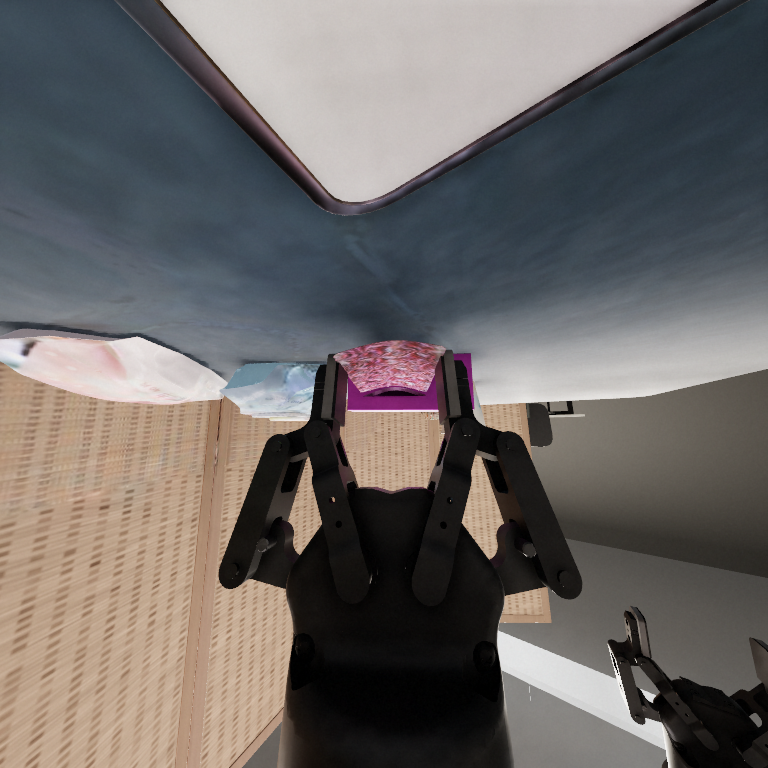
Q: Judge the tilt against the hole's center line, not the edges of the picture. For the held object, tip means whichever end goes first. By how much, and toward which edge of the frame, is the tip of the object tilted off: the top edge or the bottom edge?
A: 6° toward the bottom edge
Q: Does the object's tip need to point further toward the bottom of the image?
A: No
